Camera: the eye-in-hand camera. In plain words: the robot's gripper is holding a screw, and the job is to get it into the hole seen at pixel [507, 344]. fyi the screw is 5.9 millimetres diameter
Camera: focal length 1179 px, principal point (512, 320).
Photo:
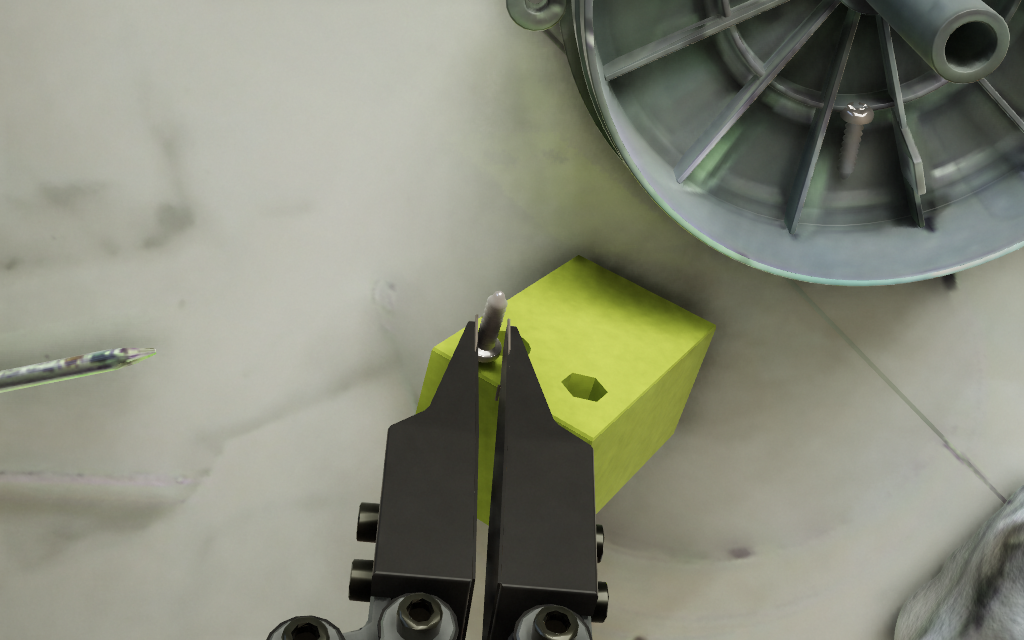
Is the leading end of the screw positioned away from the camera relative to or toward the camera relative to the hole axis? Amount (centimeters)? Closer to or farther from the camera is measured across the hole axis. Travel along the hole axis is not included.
Toward, 0.78 cm

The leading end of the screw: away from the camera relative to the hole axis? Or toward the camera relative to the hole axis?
Toward

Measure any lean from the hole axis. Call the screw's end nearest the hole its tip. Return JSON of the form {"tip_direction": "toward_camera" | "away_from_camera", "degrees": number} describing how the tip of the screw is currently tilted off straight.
{"tip_direction": "away_from_camera", "degrees": 14}

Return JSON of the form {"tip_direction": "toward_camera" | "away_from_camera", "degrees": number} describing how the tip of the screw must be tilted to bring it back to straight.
{"tip_direction": "toward_camera", "degrees": 14}

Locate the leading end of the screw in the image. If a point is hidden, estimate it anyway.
(482, 352)

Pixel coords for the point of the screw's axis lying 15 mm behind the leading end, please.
(500, 291)

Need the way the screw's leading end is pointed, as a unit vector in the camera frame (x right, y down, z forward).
[-0.21, 0.68, 0.70]

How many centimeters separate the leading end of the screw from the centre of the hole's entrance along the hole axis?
0.18 cm

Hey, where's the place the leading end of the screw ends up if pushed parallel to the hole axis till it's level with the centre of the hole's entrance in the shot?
(479, 361)

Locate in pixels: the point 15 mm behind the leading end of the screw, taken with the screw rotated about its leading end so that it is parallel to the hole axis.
(503, 278)

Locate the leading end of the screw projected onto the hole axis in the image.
(510, 336)
